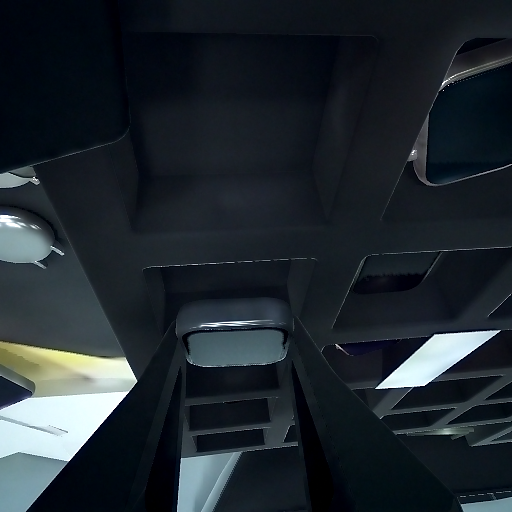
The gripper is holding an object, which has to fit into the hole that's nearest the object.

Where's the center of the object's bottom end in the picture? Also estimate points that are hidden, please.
[235, 318]
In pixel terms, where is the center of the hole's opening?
[230, 307]
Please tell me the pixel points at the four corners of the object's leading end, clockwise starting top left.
[180, 296], [287, 292], [278, 335], [194, 339]
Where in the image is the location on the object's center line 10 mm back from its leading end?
[236, 346]
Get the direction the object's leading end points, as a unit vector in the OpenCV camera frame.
[-0.05, -0.86, 0.50]
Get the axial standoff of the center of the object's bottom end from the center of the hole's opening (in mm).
12 mm
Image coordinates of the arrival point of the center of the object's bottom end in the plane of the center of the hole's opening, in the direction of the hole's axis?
[232, 288]
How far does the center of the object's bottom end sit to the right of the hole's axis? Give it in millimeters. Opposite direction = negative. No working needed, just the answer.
1
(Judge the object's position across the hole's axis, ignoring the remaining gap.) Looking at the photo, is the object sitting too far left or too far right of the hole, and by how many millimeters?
Too far right, 1 mm
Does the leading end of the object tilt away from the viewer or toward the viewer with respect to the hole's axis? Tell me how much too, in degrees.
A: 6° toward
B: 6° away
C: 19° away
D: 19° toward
A
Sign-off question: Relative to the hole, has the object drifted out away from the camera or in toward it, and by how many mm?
In toward the camera, 14 mm
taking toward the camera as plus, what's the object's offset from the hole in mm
+14 mm
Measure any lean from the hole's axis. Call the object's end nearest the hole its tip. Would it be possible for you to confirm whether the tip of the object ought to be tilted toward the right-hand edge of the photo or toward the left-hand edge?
It ought to be tilted toward the left-hand edge.
